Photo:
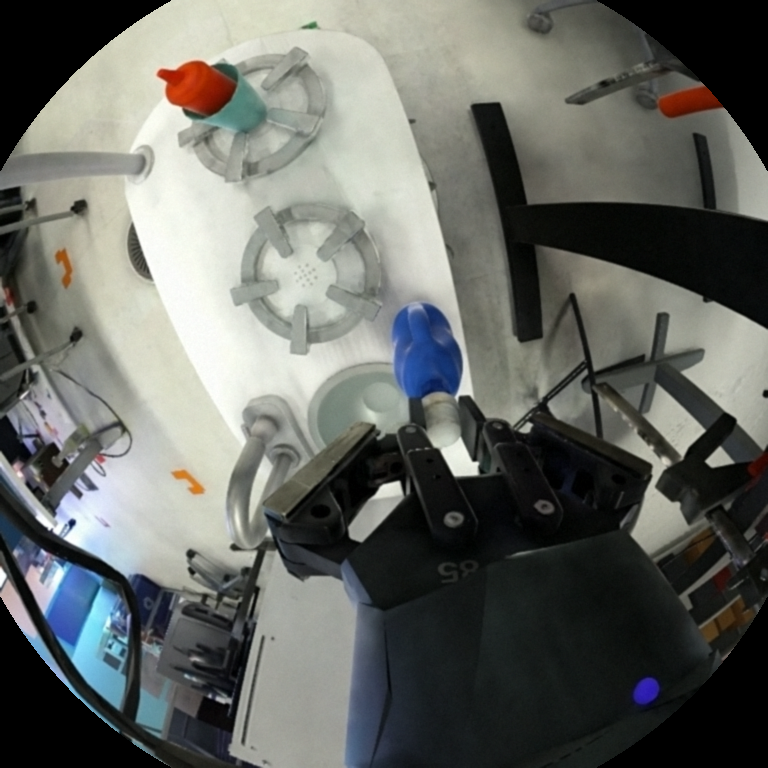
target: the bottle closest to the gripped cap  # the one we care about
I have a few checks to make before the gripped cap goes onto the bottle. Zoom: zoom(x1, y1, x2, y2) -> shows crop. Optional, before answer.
zoom(400, 380, 500, 480)
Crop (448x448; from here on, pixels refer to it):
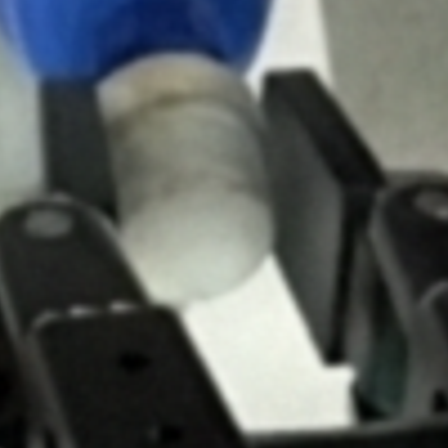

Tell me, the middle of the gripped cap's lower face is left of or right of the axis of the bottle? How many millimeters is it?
Left, 0.2 mm

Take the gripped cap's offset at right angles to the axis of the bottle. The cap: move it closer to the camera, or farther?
Farther

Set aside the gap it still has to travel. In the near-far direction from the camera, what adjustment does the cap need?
Move it farther from the camera.
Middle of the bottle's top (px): (160, 82)
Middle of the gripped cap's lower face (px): (169, 131)
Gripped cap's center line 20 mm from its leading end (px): (191, 226)
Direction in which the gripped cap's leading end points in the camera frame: [0.01, -0.50, 0.87]
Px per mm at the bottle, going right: 7.0
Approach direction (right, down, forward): [0.02, -0.50, 0.86]
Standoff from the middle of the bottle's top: 15.0 mm
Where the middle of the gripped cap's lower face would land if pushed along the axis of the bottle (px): (156, 70)
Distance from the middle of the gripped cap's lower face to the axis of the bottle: 2.2 mm
